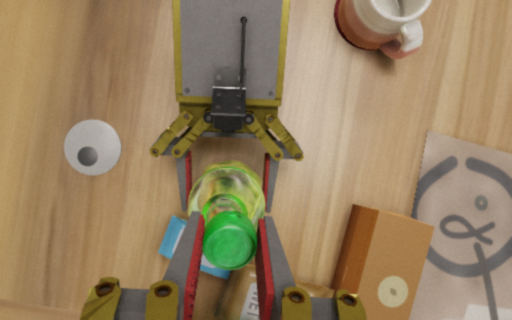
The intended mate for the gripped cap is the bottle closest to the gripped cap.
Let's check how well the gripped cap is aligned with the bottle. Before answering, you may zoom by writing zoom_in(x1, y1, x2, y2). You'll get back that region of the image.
zoom_in(180, 190, 280, 290)
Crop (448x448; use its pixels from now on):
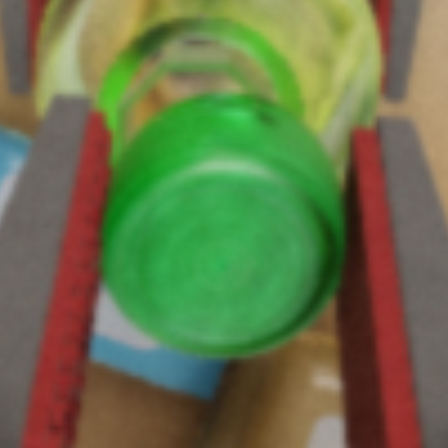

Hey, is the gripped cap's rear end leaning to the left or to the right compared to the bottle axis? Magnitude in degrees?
0°

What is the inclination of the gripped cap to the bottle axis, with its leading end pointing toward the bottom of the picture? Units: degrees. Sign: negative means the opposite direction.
-18

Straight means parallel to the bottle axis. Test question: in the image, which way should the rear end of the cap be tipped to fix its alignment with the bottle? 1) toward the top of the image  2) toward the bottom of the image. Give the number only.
1

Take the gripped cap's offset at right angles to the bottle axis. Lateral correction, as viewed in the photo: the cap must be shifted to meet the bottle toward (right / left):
Left

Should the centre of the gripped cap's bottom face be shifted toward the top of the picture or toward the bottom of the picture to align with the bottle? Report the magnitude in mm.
Up, 1 mm

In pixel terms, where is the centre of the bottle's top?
(196, 138)

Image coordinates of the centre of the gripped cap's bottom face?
(225, 187)

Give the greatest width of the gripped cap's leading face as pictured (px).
218 px

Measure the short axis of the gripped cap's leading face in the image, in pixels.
188 px

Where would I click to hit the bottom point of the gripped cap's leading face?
(225, 279)

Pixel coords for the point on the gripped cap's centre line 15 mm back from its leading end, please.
(223, 255)

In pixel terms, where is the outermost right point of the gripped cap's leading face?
(333, 185)

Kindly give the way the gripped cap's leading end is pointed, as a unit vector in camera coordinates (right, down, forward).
[-0.06, -0.34, 0.94]

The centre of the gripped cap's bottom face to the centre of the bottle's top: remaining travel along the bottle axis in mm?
Can't tell exactly from nearly end-on: roughly 9 to 32 mm. A side view would help.

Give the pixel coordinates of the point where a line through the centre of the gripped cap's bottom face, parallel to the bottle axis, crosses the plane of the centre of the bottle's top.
(229, 143)

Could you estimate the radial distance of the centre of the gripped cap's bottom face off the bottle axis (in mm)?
5 mm
